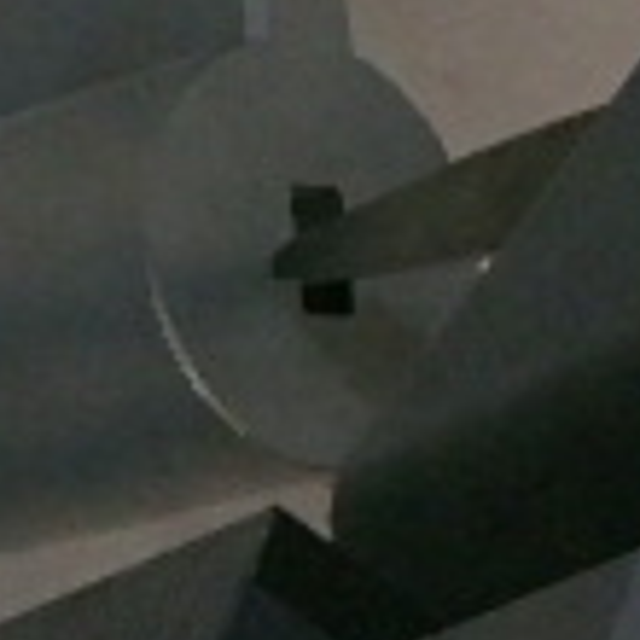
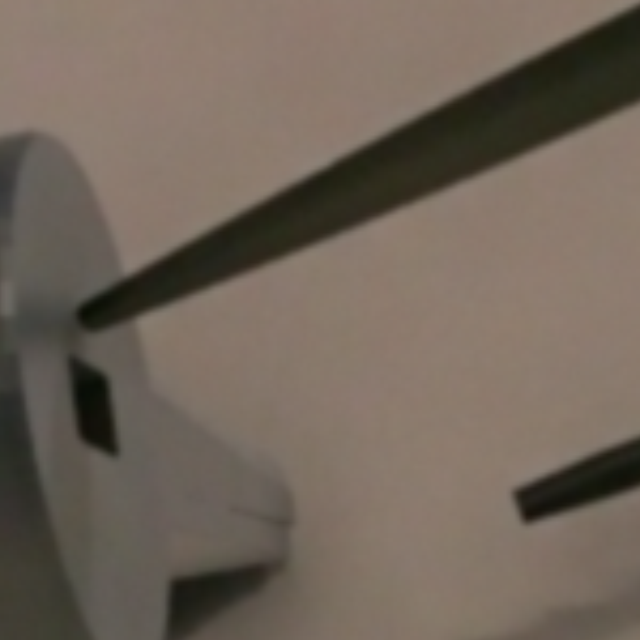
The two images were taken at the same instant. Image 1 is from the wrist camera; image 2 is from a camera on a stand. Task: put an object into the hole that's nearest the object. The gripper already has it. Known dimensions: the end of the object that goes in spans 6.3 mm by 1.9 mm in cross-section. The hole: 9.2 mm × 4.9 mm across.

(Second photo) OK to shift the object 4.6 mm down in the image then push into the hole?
No. Tilt the object's back end 15 deg down in the image, pivoting on its leading end. Twist it 13 deg counterclockwise, as seen from its back end. Then make that move, and push it straight in.
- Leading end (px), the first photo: [277, 266]
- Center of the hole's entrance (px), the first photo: [322, 250]
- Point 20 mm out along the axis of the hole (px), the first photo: [533, 189]
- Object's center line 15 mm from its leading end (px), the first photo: [388, 233]
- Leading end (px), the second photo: [81, 321]
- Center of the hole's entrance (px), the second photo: [93, 407]
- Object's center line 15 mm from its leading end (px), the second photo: [329, 203]
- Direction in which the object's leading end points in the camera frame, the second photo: [-0.90, 0.43, 0.11]
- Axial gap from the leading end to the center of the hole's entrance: 0.3 mm
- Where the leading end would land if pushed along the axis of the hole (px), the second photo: [76, 322]
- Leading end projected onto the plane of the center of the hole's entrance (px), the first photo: [274, 267]
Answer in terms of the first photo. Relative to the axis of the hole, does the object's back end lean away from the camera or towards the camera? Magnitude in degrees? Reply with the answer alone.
15 deg towards
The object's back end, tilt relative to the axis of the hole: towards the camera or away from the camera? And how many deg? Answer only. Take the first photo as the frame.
15 deg towards
